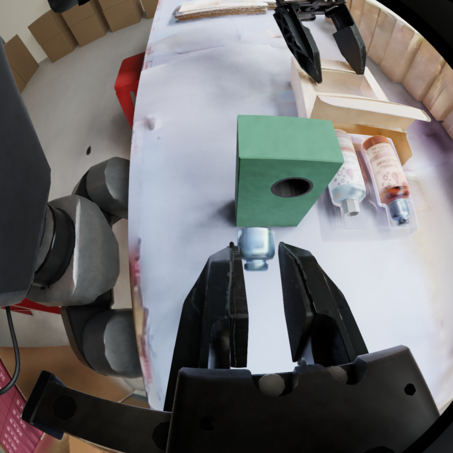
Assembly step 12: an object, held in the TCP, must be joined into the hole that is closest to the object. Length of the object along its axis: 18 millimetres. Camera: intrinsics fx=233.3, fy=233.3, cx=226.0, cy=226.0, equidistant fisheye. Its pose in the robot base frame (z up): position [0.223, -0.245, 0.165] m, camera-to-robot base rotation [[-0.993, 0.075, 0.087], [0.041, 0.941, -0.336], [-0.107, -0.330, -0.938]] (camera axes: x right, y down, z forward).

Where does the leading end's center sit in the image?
[255, 231]

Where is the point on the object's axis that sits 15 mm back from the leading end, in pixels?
[256, 263]

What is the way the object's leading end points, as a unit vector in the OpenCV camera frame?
[0.01, -0.96, 0.27]

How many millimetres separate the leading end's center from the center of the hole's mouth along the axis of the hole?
22.8 mm

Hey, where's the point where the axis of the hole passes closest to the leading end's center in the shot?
[297, 230]

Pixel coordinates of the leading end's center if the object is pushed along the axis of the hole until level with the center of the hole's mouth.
[253, 188]

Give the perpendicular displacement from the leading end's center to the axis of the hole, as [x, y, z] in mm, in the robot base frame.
[-19.8, 0.8, -1.2]

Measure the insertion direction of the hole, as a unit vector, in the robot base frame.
[-0.04, -1.00, 0.00]

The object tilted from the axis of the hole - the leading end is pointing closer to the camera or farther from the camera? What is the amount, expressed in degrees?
closer, 4°

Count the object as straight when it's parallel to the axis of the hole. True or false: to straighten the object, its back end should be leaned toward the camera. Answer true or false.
true

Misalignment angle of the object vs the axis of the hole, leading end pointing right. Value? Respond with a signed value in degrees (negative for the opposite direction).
+2

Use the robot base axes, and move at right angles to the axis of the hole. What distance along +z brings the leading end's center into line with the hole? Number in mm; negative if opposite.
-1.2

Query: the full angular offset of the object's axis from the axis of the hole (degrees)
4°
